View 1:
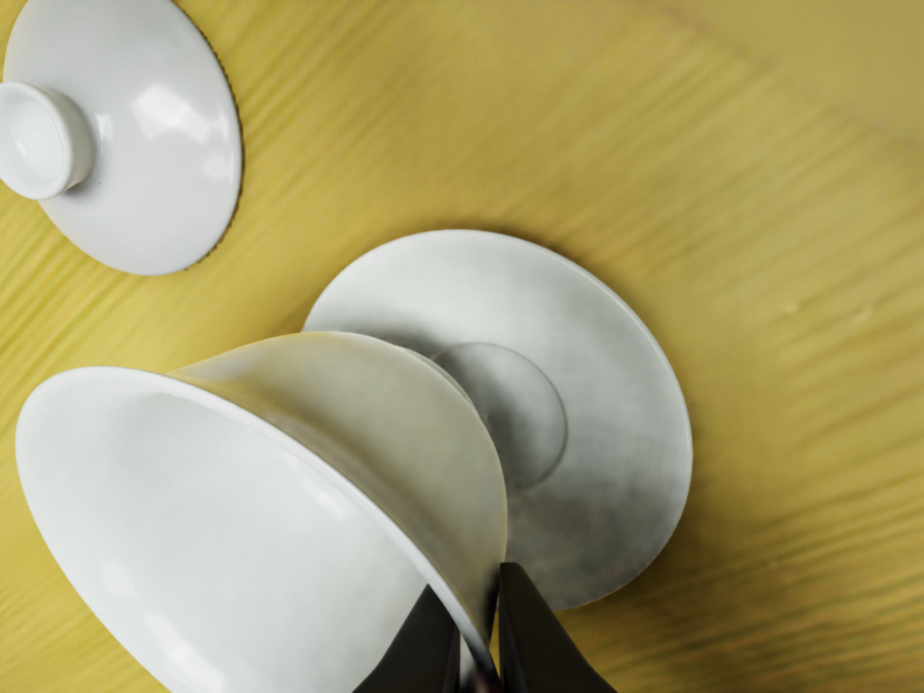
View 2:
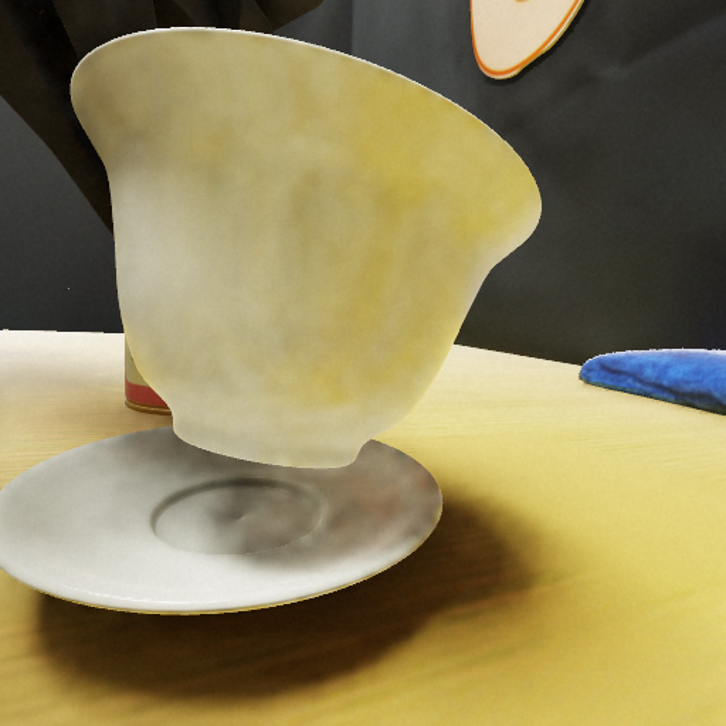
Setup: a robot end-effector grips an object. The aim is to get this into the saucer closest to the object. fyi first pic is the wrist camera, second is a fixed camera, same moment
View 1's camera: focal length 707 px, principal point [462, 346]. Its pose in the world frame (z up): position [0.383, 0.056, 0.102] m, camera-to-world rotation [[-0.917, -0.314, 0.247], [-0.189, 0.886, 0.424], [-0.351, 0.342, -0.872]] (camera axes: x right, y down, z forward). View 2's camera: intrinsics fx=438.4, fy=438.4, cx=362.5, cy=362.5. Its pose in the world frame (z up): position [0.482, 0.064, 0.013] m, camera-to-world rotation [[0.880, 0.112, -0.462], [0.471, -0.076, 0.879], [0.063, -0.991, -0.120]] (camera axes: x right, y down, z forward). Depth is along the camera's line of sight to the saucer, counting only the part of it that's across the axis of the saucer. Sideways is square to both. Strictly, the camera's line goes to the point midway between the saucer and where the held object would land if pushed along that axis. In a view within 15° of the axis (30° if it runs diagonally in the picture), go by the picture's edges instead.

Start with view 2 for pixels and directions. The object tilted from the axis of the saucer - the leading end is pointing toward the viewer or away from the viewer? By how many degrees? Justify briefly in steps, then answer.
If it were straight, the object would be seen about 72° from end-on
It's seen about 80° from end-on
Its tail end leans 80 - 72 = 8° away from the viewer, so its leading end points toward the viewer
So: toward, 8°
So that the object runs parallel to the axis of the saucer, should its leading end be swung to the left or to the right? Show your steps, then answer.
Leading end at [267, 443]
50 mm back along its center line: [316, 207]
If it were straight, that would be at [277, 190]
The difference has a component of 42.0 px to the right
At about 5.06 px/mm, that's 42.0 / 5.06 = 8.3 mm
Its tail end leans asin(8.3 / 50) = 10° that way, so its leading end points to the left
So: right
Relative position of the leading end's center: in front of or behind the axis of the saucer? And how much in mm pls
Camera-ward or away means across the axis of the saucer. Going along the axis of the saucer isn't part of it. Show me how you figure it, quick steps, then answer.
View 2: leading end at [267, 443], saucer at [243, 472]
View 1: leading end at [404, 419], saucer at [470, 439]
Let g be the gap along the axis, d the offset away from view 2's camera, and s the offset to the right in view 2
s ≈ 4.9 mm
In view 2 it looks 5.6 mm out along the axis: 0.93 g + 0.36 d - 0.01 s = 5.6
In view 1 it looks -13.2 mm across the axis (right is positive): 0.88 d - 0.48 s = -13.2
Solving: g = 10.8 mm, d = -12.3 mm
So: in front, 12.3 mm
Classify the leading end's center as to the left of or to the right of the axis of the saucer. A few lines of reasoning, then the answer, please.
Leading end at [267, 443], saucer at [243, 472]
Gap along the axis ≈ 10.9 mm
Pushed straight in, it lands at [266, 494]
Its miss has a component of 23.1 px to the right
Scale that way ≈ 4.68 px/mm
Offset = 23.1 / 4.68 = 4.9 mm
So: right
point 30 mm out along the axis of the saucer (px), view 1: [413, 514]
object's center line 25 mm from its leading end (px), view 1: [336, 499]
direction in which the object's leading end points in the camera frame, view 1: [0.42, -0.50, 0.76]
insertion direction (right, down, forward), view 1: [0.35, -0.34, 0.87]
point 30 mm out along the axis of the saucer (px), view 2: [247, 344]
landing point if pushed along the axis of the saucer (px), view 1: [425, 397]
